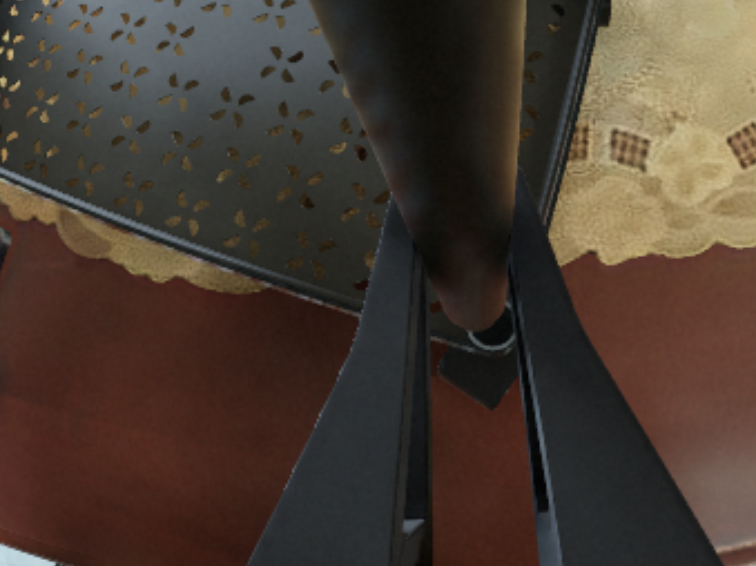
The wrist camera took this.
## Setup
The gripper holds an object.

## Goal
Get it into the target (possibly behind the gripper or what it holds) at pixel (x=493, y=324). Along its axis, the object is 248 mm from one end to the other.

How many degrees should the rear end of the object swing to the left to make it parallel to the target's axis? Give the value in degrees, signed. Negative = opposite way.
1
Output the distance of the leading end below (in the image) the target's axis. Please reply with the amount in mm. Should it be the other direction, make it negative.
-0.9
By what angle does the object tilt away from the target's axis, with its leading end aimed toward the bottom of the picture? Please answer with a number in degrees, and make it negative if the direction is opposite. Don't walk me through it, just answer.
0
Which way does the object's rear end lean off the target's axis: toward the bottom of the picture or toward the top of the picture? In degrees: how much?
0 degrees
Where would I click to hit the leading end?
x=475, y=308
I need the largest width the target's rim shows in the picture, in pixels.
44 px
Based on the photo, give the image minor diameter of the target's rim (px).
42 px
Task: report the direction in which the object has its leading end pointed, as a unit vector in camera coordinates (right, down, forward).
[0.14, 0.42, 0.89]
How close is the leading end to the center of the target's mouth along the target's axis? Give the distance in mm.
Unclear when looking along the axis: roughly 16 to 41 mm. A look from the side would help.
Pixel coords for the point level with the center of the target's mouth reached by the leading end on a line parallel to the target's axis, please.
x=478, y=321
